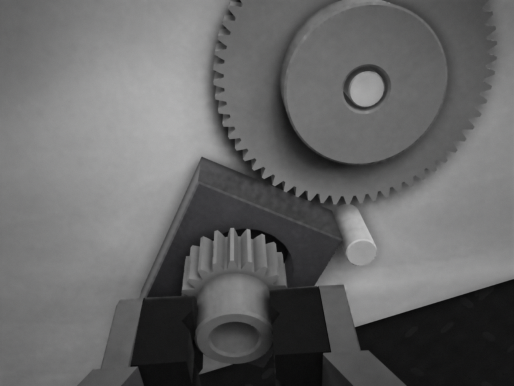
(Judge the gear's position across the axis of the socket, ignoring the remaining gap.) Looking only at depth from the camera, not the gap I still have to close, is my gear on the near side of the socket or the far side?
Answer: It's on the near side.
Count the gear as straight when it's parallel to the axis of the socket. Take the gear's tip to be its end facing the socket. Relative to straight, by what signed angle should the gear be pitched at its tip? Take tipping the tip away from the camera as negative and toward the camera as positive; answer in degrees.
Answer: -9°
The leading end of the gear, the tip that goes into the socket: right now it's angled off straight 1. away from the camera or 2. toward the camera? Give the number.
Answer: 2
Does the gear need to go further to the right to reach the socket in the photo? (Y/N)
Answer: Y
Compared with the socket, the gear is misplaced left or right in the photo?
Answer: Left
